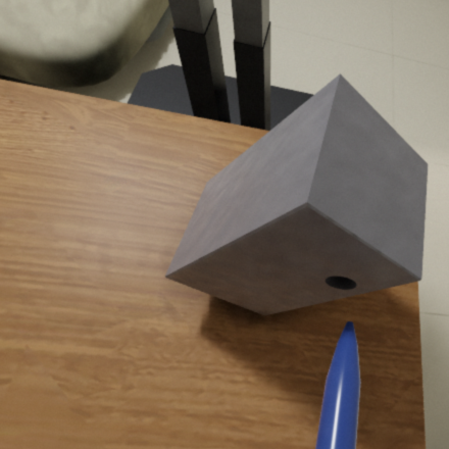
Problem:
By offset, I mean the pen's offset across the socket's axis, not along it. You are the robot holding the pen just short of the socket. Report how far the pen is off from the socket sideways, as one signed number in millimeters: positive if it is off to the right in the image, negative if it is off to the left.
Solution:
+5.7 mm

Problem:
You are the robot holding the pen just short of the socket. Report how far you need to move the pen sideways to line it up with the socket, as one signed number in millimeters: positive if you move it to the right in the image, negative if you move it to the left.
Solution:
-5.7 mm

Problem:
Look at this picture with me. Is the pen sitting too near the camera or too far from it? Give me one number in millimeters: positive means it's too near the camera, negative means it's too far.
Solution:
+3.2 mm

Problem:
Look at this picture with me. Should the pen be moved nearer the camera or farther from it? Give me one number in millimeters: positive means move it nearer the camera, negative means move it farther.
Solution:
-3.2 mm

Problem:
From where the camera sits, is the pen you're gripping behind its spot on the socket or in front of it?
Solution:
In front

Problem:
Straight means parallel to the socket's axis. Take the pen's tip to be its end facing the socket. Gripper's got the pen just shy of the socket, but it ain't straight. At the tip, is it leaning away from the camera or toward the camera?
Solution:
Away

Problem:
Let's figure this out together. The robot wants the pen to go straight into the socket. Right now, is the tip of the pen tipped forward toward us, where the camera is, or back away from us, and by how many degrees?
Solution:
Back away from us, 11 degrees.

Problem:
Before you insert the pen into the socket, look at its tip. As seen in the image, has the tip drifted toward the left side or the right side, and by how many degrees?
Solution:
The left side, 2 degrees

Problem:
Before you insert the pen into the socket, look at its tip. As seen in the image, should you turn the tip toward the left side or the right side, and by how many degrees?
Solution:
The right side, 2 degrees
